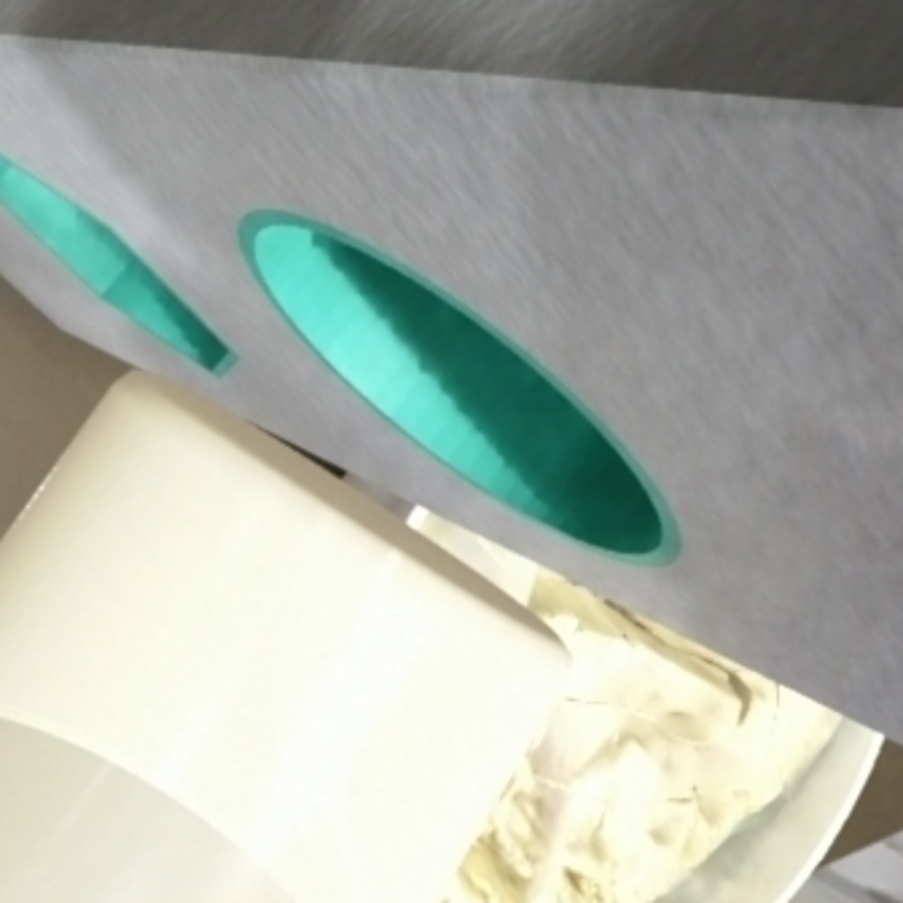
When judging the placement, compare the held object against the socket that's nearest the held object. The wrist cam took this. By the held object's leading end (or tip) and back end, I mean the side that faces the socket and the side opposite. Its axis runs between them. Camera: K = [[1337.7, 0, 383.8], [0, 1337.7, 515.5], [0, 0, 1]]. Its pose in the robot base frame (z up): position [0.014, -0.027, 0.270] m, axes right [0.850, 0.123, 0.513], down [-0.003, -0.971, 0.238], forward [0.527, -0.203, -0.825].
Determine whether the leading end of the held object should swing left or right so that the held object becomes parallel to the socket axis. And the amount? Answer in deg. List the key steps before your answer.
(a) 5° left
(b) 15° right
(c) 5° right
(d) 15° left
Leading end at (360, 504)
30 mm back along its center line: (165, 802)
If it were straight, that would be at (130, 798)
The difference has a component of 30.9 px right
At about 12.22 px/mm, that's 30.9 / 12.22 = 2.5 mm
Its back end leans asin(2.5 / 30) = 5° that way, so its leading end points left
So: c
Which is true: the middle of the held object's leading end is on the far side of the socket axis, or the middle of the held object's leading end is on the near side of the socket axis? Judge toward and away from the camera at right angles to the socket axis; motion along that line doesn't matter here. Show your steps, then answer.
Leading end at (360, 504), socket at (451, 399)
Gap along the axis ≈ 15.0 mm
Pushed straight in, it lands at (468, 366)
Its miss has a component of 36.7 px to the near side
Scale that way ≈ 2.94 px/mm
Offset = 36.7 / 2.94 = 12.5 mm
So: Near side
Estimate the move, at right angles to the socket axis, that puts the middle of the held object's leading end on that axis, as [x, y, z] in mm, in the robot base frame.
[5.8, -4.3, -10.2]
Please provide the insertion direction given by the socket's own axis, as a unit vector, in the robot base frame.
[0.60, 0.80, 0.00]
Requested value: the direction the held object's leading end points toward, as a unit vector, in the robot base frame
[0.44, 0.89, 0.12]
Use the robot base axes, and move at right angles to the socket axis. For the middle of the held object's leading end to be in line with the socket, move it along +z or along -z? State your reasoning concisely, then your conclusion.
Move right ≈ 0.7 mm, along [0.68, -0.50, 0.54]
Move to the far side ≈ 12.5 mm, along [0.43, -0.32, -0.84]
z: 0.7 × 0.54 + 12.5 × -0.84 = -10.1 mm
So: -z
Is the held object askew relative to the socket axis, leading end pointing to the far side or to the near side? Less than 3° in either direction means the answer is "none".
Near side
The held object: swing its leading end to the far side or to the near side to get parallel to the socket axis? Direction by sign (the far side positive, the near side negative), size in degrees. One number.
11
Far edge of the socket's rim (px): (418, 441)
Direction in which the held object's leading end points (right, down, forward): [0.55, -0.84, -0.05]
